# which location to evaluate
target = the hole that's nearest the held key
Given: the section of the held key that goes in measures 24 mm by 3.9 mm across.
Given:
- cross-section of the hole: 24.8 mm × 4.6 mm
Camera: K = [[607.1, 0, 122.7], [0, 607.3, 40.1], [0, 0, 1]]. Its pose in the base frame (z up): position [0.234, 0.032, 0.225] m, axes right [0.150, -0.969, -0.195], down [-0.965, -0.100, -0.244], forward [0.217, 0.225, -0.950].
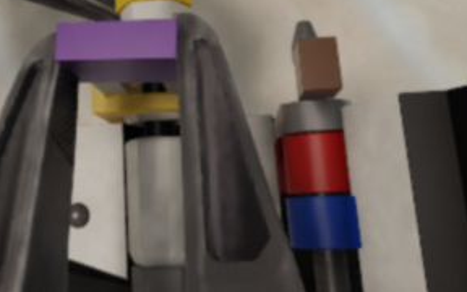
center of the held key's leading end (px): [152, 90]
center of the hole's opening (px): [150, 83]
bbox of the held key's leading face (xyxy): [109, 84, 196, 95]
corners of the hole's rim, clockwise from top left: [104, 74], [197, 67], [198, 92], [105, 98]
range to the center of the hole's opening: 16.0 cm
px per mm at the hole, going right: 3.8
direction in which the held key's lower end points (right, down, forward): [0.21, 0.30, 0.93]
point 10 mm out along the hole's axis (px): [144, 76]

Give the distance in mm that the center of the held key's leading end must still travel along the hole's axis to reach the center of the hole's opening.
Can't tell exactly from nearly end-on: probably 0 to 9 mm. A side view would settle it.
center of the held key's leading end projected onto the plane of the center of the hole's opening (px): [154, 92]

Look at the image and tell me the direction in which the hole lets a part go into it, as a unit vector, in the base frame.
[0.00, 0.00, -1.00]

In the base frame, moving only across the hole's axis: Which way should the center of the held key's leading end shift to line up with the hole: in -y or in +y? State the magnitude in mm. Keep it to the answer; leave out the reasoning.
+y, 1.3 mm

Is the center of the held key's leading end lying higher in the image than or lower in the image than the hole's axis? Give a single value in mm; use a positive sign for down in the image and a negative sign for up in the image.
+2.4

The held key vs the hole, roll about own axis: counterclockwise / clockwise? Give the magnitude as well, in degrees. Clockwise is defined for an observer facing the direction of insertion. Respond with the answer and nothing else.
clockwise, 3°

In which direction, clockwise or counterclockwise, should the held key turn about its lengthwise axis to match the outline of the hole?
counterclockwise

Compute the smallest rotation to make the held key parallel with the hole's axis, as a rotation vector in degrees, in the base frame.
[2, -3, 0]

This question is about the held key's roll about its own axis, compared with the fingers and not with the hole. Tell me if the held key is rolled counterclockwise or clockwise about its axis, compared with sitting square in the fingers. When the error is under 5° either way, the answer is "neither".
clockwise

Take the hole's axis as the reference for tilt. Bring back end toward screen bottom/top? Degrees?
Toward screen bottom, 4°
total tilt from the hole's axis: 4°
